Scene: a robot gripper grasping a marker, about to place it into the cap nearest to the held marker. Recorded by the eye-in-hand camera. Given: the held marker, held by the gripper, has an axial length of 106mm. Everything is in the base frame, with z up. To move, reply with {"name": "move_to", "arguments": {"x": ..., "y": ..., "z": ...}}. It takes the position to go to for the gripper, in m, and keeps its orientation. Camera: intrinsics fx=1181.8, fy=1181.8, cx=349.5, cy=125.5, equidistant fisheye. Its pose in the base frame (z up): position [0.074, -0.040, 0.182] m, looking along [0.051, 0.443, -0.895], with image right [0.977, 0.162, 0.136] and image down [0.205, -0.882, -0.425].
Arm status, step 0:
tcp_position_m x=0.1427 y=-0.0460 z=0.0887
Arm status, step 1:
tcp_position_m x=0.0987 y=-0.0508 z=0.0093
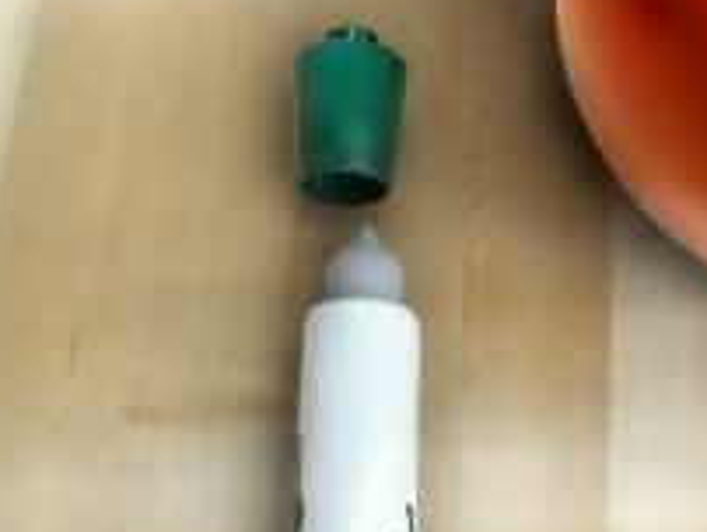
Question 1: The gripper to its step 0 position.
{"name": "move_to", "arguments": {"x": 0.1427, "y": -0.0460, "z": 0.0887}}

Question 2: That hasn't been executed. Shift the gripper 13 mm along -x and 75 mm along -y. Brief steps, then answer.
Now at x=0.0987 y=-0.0508 z=0.0093
Move by x=-0.0130 y=-0.0750 z=0.0000
x: 0.0987 - 0.0130 = 0.0857
y: -0.0508 - 0.0750 = -0.1258
z: 0.0093 + 0.0000 = 0.0093
So: {"name": "move_to", "arguments": {"x": 0.0857, "y": -0.1258, "z": 0.0093}}
